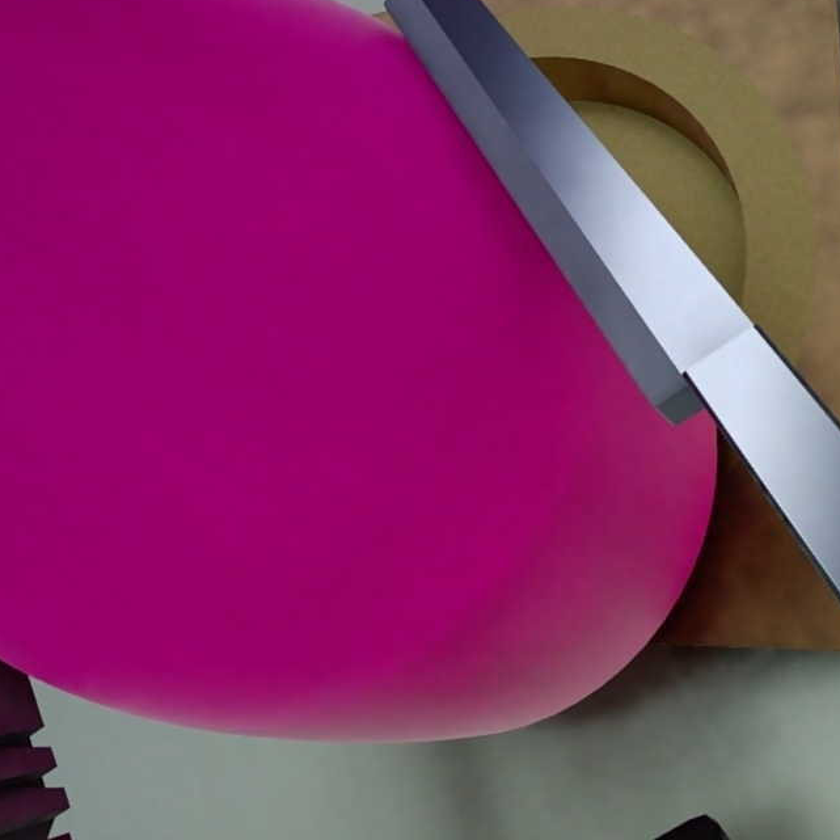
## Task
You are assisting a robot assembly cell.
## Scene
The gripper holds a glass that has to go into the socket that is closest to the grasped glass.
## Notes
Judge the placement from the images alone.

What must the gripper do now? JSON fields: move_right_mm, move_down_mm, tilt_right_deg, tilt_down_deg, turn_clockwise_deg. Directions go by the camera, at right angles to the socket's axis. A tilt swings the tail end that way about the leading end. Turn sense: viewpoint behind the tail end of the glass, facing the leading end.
{"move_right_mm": 5.6, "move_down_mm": -32.1, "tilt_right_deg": 0, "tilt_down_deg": 1, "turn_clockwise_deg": 0}
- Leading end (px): (451, 454)
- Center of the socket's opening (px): (496, 271)
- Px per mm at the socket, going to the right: 5.6
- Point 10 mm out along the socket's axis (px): (473, 249)
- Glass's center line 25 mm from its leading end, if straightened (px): (375, 420)
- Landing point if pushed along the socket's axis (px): (466, 461)
